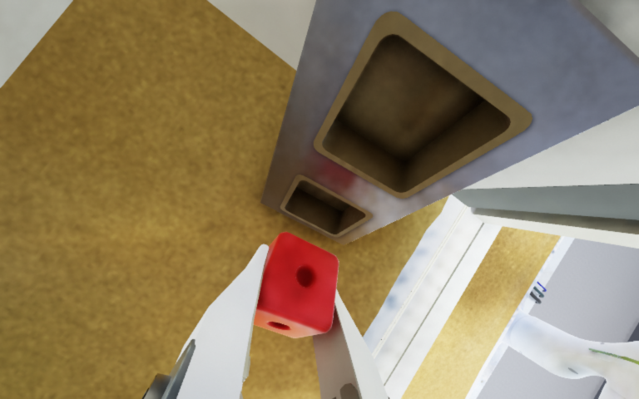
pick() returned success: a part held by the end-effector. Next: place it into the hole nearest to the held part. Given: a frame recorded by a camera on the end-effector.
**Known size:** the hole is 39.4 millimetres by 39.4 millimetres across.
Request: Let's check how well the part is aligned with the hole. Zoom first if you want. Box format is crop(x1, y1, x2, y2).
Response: crop(230, 140, 430, 340)
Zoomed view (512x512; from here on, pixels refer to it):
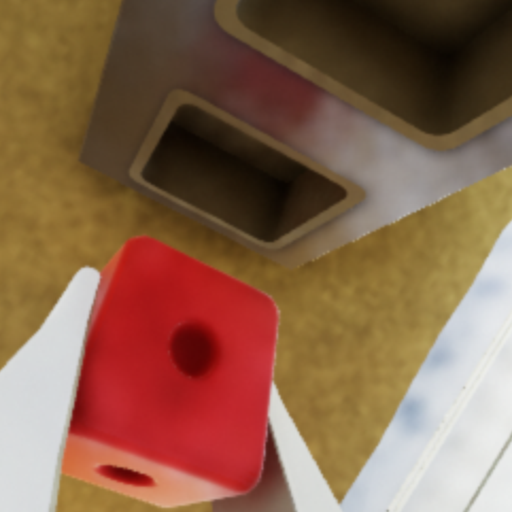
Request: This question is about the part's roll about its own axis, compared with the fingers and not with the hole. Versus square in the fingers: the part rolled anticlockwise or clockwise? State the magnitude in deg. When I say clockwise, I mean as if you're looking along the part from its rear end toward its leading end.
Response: 3° anticlockwise
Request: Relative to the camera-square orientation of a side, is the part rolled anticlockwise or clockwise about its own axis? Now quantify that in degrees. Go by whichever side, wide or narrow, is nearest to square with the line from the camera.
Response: 19° clockwise
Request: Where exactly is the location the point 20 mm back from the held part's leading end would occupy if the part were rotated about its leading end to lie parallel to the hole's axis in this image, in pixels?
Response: [136, 392]
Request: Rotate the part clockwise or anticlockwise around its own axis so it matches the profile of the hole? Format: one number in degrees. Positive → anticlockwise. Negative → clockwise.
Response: 5
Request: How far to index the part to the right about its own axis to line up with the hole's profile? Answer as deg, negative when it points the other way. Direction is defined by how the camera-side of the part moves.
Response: -5
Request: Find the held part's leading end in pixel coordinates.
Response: [176, 294]
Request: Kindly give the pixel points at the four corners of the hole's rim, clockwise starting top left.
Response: [183, 98], [354, 192], [269, 244], [138, 177]
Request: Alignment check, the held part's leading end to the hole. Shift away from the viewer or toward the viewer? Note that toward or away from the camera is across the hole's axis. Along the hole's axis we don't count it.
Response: toward
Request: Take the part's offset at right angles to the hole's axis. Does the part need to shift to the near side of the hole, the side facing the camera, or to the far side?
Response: near
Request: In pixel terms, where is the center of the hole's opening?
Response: [233, 184]
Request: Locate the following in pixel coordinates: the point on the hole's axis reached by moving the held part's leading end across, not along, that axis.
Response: [191, 290]
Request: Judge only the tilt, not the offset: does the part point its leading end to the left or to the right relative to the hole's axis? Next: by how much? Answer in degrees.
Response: 6° left
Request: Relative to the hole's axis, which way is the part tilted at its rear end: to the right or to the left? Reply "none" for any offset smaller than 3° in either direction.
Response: right
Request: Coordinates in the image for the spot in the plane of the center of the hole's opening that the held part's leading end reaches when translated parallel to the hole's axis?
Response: [218, 192]
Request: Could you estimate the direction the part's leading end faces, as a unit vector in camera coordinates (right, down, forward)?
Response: [0.17, -0.68, 0.71]
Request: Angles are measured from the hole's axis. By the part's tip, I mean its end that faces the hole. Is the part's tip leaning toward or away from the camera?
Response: It's leaning away from the camera.
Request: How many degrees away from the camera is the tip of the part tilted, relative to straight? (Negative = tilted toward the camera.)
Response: 13°
